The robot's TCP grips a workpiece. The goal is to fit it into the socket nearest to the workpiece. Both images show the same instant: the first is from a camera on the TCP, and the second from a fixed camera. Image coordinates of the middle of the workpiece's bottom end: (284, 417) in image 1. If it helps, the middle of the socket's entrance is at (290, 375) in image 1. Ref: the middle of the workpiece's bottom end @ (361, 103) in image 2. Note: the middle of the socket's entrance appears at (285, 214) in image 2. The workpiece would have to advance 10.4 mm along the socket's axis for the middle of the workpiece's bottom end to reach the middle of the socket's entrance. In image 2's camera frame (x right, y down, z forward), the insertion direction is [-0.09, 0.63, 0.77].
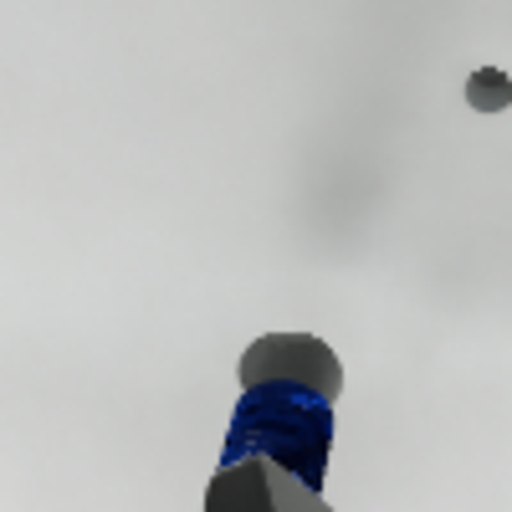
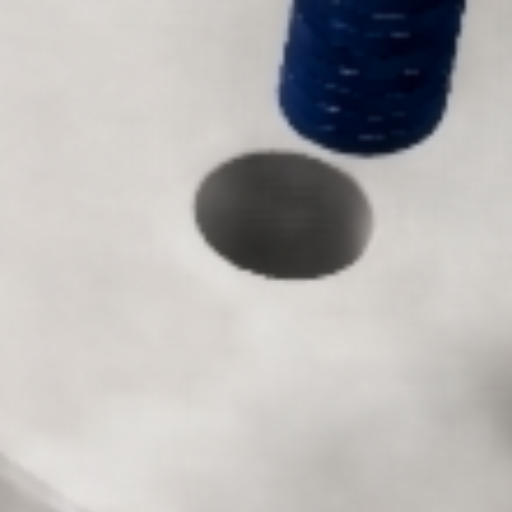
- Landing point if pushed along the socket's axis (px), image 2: (334, 257)
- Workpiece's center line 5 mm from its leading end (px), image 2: (374, 25)
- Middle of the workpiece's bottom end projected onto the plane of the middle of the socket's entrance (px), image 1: (302, 341)
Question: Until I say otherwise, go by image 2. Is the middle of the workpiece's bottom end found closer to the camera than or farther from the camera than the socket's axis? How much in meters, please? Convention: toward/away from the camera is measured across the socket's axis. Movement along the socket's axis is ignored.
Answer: Closer, 0.003 m
